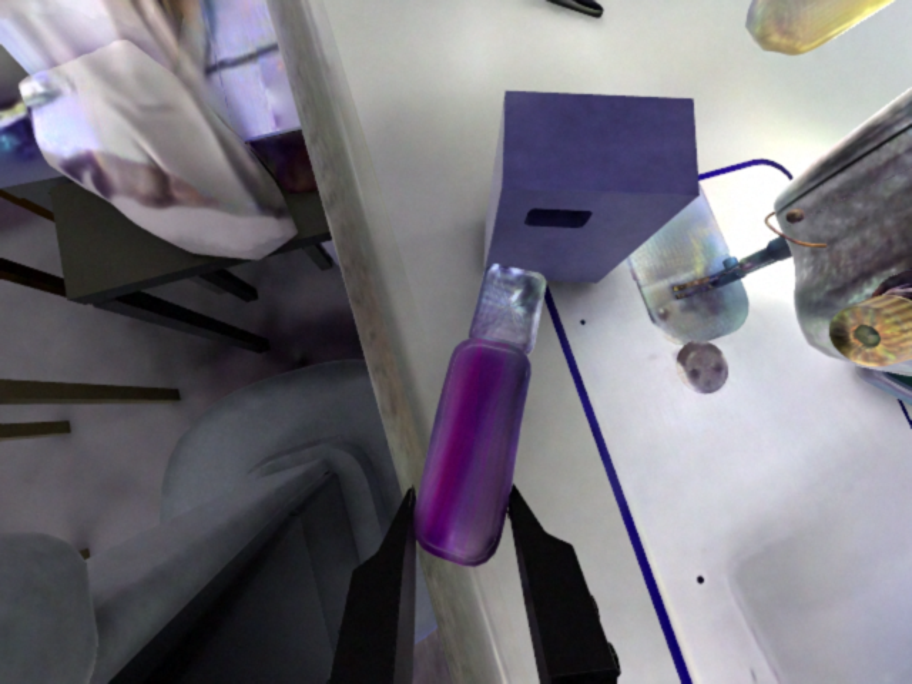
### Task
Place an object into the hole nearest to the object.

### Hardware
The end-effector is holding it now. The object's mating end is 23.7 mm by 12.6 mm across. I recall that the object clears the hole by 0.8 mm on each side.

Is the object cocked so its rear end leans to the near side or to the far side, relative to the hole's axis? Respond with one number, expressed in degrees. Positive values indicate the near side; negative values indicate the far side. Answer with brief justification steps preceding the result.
If it were straight, the object would be seen about 70° from end-on
It's seen about 62° from end-on
Its rear end leans 70 - 62 = 8° to the near side, so its leading end points to the far side
=> 8

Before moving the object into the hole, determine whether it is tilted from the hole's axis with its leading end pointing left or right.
Right

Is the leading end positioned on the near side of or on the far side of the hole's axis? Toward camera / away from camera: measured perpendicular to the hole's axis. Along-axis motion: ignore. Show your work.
Leading end at (515, 272), hole at (557, 218)
Gap along the axis ≈ 26.0 mm
Pushed straight in, it lands at (517, 210)
Its miss has a component of 10.8 px to the near side
Scale that way ≈ 1.26 px/mm
Offset = 10.8 / 1.26 = 8.6 mm
=> Near side

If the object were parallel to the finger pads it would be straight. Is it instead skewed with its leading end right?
Yes

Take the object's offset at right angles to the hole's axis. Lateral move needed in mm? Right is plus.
15.7 mm

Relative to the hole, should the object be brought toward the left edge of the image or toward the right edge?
It should be brought toward the right edge.
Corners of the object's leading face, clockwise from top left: (489, 259), (546, 271), (540, 285), (487, 273)
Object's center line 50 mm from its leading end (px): (488, 400)
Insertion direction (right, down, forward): [0.05, -0.98, 0.17]
